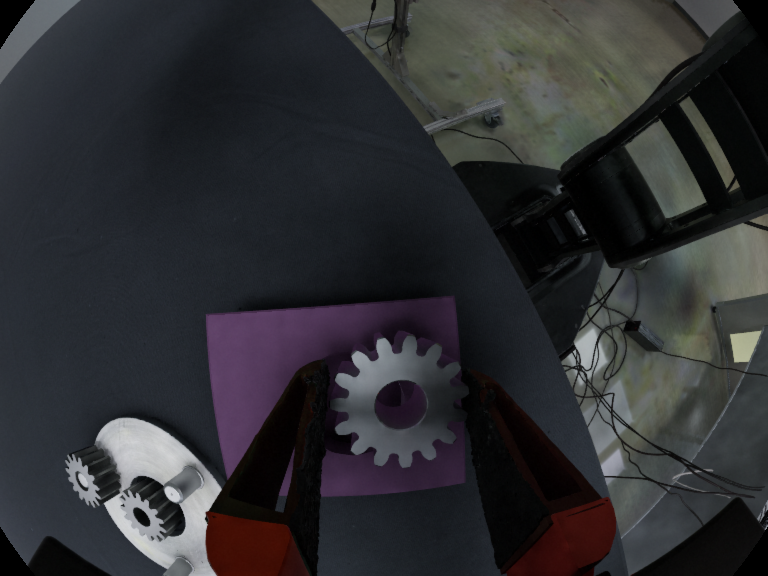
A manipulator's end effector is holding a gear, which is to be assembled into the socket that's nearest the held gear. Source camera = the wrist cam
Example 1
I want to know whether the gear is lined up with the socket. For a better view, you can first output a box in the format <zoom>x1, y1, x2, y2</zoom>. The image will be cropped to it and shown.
<zoom>240, 250, 550, 560</zoom>
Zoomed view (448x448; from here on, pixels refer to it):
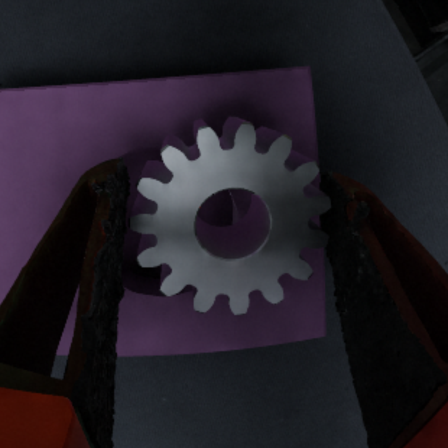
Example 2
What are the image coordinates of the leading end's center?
x=221, y=198
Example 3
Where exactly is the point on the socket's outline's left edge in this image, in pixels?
x=80, y=221
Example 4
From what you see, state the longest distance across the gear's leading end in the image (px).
163 px
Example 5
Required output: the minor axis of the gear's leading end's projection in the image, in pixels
155 px
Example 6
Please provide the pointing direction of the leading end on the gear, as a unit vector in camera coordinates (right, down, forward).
[-0.07, 0.09, 0.99]
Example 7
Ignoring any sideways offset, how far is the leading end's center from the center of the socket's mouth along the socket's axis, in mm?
Can't tell exactly when looking along the axis: roughly 4 to 18 mm. A look from the side would help.
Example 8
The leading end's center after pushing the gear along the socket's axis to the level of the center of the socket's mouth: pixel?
x=217, y=187
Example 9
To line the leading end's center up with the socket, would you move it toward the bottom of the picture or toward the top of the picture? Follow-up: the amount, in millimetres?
Down, 11.3 mm
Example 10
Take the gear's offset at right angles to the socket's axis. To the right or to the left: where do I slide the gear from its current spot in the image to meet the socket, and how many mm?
To the left, 17.3 mm
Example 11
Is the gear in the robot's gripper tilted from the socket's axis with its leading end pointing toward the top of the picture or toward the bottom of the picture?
Up
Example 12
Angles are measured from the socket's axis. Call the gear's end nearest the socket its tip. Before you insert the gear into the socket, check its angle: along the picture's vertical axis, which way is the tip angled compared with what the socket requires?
Up
